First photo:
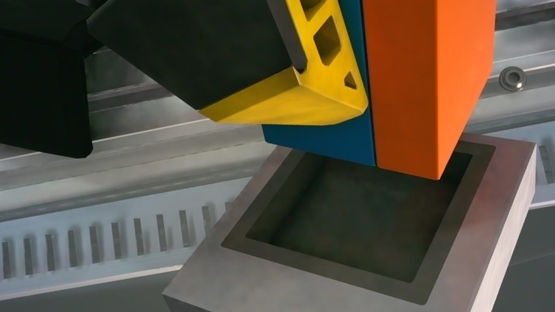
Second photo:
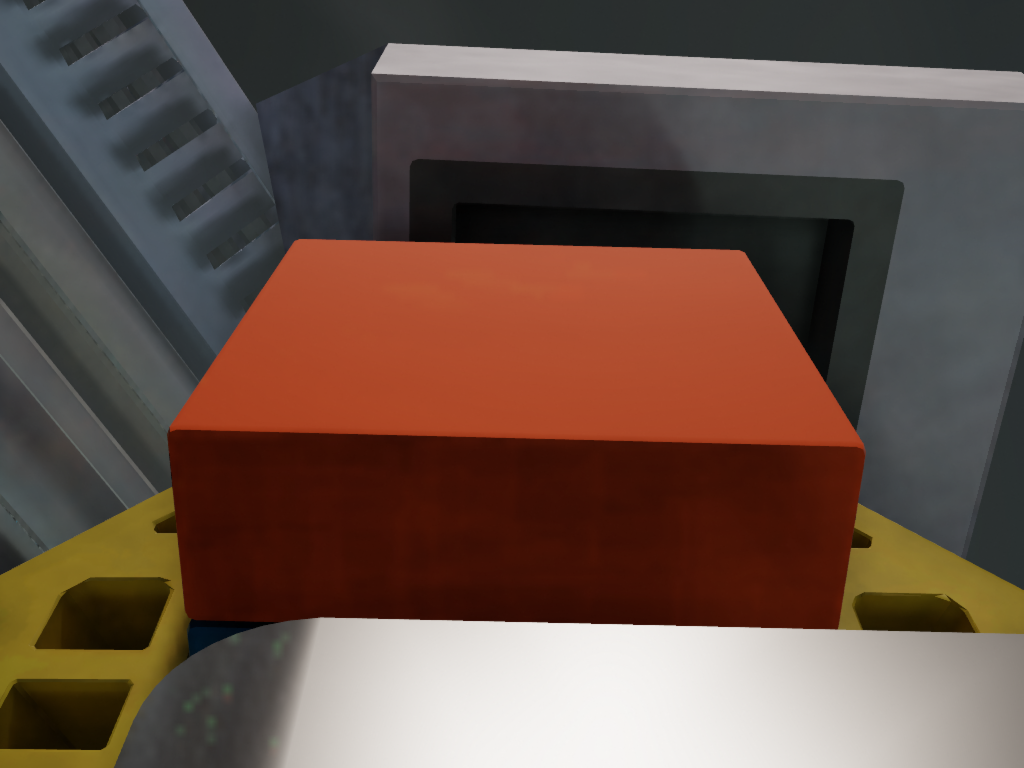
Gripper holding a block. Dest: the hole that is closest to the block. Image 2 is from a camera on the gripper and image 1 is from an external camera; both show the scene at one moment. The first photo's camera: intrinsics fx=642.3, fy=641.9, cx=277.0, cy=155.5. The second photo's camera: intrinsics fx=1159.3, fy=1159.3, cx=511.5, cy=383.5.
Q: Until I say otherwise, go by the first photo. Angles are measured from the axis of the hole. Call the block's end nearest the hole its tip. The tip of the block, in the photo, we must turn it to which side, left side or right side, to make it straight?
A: right

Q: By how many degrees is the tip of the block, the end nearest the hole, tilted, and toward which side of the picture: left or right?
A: 3.3° to the left

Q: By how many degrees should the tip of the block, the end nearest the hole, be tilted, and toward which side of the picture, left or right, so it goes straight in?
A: 3.3° to the right

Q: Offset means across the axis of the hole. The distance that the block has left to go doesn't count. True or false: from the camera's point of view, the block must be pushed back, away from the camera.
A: False

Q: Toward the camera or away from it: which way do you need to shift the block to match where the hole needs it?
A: Toward

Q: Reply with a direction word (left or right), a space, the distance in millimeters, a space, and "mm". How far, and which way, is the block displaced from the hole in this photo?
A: right 11 mm

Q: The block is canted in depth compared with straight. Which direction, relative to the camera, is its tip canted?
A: Away from the camera
